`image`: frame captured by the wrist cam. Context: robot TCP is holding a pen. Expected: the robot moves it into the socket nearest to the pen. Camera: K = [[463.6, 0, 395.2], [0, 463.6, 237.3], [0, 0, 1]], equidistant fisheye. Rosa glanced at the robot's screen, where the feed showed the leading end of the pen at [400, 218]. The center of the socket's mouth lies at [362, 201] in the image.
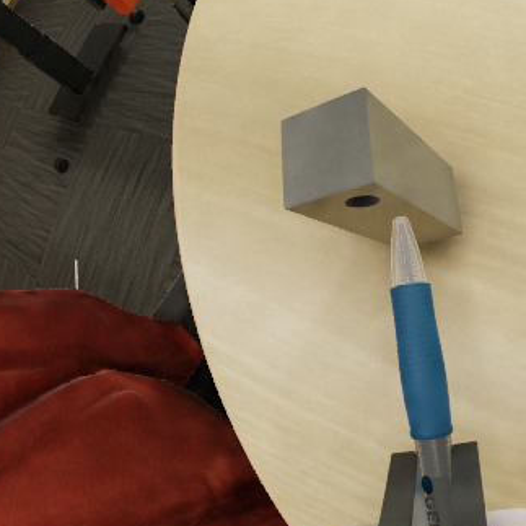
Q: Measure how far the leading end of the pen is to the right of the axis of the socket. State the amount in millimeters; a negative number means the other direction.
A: 9
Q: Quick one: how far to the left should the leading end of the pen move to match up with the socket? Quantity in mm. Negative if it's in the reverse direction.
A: 9
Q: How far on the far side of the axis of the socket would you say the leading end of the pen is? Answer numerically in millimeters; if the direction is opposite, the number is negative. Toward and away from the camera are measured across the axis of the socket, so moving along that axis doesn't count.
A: 3
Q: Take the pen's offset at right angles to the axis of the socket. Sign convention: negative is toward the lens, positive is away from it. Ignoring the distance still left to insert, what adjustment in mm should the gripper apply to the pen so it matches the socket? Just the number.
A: -3
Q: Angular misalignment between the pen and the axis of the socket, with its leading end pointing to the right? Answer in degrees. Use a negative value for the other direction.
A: -2
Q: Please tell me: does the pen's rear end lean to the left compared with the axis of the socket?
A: No
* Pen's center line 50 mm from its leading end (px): [429, 406]
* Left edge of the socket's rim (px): [344, 203]
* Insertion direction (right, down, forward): [-0.12, -0.96, 0.24]
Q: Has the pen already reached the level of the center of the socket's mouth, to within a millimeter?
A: No
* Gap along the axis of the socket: 5 mm
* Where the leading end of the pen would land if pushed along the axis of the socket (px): [397, 201]
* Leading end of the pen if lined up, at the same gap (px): [364, 219]
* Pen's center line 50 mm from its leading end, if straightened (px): [423, 407]
